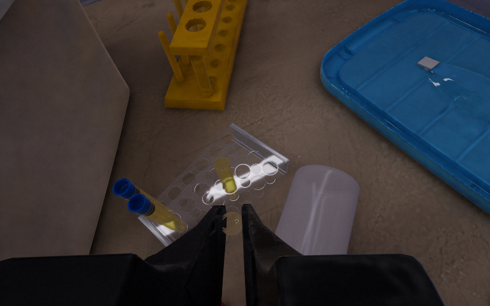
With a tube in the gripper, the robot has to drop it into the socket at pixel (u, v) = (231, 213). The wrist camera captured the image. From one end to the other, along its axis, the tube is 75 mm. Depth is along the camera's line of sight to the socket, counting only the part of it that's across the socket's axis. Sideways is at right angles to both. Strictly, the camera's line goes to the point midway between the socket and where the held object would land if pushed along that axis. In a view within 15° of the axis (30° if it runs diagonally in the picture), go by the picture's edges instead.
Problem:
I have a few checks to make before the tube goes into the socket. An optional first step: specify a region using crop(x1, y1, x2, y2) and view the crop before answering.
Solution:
crop(190, 180, 290, 280)
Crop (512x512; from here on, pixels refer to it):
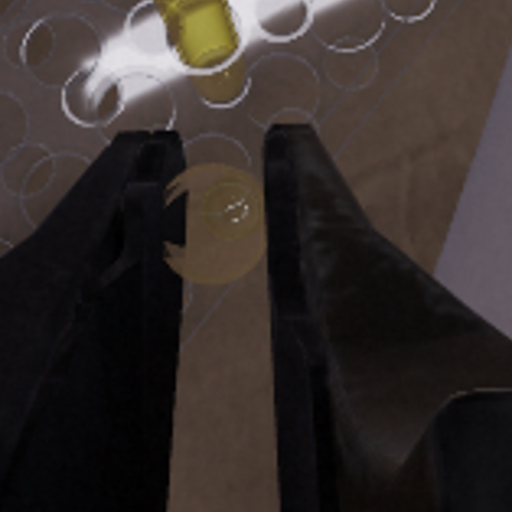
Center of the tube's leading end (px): (234, 207)
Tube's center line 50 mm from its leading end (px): (222, 216)
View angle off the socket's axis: 17 deg
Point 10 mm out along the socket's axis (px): (202, 157)
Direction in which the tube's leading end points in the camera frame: [0.00, 0.24, 0.97]
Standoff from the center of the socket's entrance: 11.1 mm
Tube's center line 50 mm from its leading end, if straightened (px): (189, 109)
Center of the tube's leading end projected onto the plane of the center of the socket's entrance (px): (242, 223)

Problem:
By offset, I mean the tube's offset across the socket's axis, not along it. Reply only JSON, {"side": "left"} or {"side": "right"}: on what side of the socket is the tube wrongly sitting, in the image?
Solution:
{"side": "right"}

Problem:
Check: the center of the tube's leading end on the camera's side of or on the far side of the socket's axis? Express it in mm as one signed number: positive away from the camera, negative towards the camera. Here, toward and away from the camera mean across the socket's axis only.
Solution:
-10.1

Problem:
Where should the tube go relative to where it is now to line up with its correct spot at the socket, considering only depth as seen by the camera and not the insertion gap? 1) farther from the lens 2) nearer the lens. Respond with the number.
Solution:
1

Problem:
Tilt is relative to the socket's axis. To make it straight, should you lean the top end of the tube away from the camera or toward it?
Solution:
away

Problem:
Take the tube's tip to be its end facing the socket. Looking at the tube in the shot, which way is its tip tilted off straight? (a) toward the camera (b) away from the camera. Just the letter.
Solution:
b
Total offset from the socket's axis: 10.2 mm
